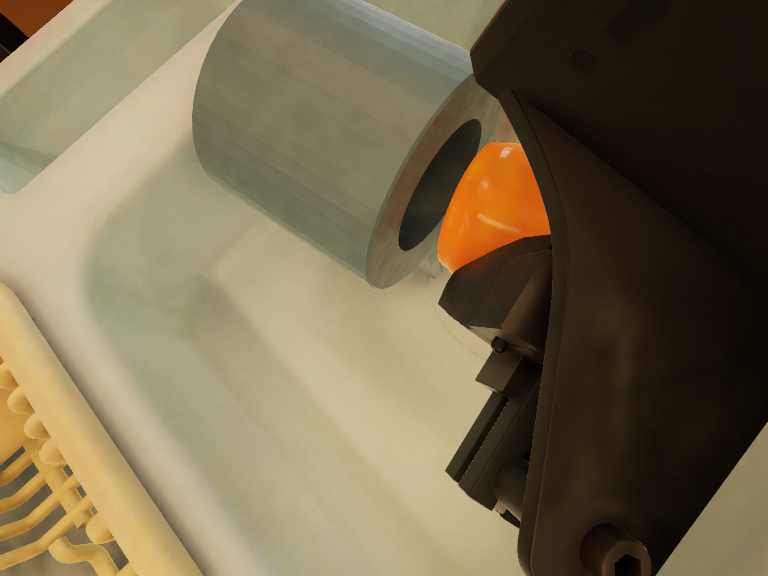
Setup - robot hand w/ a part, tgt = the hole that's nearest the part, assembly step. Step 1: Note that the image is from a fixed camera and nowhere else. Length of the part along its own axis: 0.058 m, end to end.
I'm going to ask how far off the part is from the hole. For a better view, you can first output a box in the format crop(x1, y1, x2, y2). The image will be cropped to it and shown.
crop(320, 80, 550, 310)
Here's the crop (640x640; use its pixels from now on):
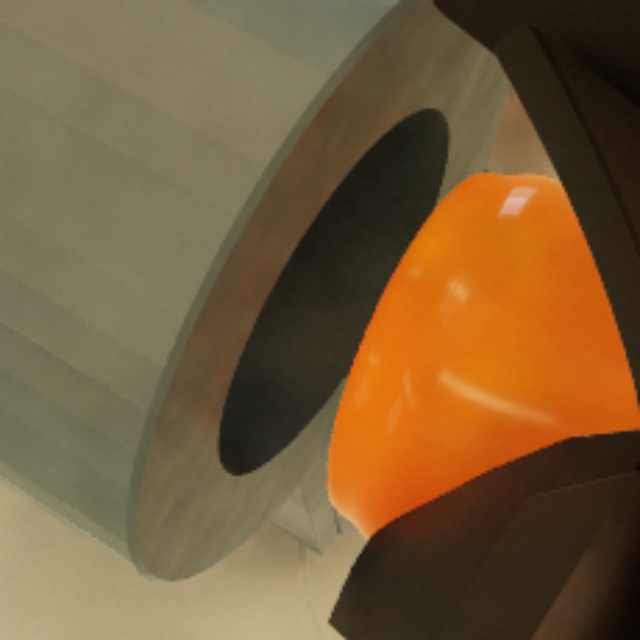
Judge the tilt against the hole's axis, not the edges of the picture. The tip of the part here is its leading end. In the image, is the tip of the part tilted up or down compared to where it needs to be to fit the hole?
down
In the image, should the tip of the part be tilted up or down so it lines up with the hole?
up
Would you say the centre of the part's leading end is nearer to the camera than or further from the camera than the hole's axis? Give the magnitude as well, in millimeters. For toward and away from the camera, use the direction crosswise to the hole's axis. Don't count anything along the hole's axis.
Nearer, 2 mm
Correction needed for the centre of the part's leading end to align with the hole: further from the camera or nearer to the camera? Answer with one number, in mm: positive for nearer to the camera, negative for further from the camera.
-2
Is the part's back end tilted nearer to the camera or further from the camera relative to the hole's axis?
Nearer
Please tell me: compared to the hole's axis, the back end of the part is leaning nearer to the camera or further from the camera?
Nearer
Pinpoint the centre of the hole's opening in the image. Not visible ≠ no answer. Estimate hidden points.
(337, 300)
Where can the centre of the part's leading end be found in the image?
(402, 342)
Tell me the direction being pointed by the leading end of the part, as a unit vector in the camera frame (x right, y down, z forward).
[-0.84, -0.42, 0.33]
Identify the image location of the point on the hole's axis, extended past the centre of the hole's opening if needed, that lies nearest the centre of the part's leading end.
(408, 341)
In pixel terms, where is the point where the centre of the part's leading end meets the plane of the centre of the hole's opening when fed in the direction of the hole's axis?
(329, 301)
